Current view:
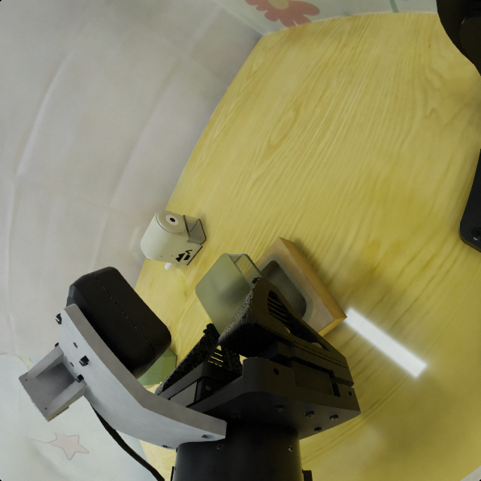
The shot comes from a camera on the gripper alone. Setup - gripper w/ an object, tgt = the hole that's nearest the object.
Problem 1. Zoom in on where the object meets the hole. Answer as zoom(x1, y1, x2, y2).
zoom(190, 230, 330, 370)
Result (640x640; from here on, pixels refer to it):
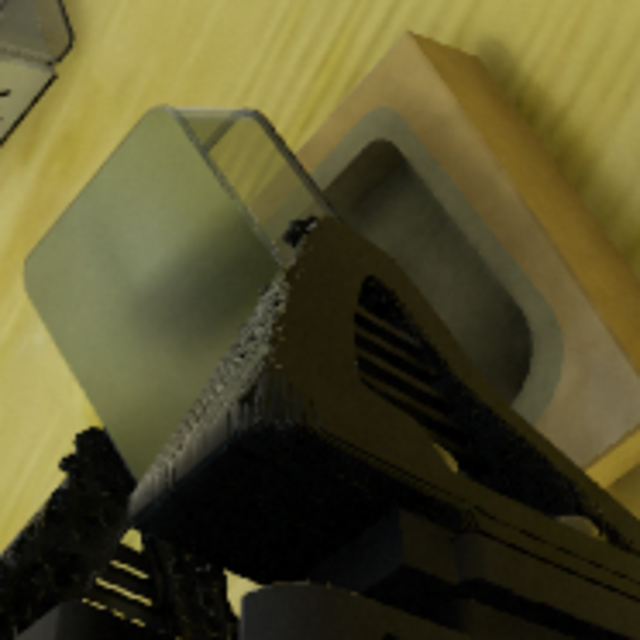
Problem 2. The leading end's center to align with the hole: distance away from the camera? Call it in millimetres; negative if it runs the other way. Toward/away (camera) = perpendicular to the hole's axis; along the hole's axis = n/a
-3.7
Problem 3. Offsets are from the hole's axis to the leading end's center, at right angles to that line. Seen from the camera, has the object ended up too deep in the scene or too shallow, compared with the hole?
Too deep
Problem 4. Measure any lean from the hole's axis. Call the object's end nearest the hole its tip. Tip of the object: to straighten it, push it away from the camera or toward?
Toward
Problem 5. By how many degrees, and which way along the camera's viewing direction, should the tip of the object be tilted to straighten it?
9° toward the camera
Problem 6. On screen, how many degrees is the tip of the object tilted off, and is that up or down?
10°, up
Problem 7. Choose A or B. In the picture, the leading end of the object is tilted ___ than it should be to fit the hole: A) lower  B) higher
B
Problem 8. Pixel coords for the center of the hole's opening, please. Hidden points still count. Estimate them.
[373, 326]
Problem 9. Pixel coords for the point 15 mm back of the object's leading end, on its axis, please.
[205, 325]
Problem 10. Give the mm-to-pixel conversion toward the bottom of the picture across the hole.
5.2
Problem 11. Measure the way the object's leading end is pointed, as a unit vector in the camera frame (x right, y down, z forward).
[0.61, 0.06, 0.79]
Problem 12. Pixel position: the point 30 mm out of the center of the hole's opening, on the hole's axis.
[263, 322]
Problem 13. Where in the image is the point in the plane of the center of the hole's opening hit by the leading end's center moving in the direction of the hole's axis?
[358, 317]
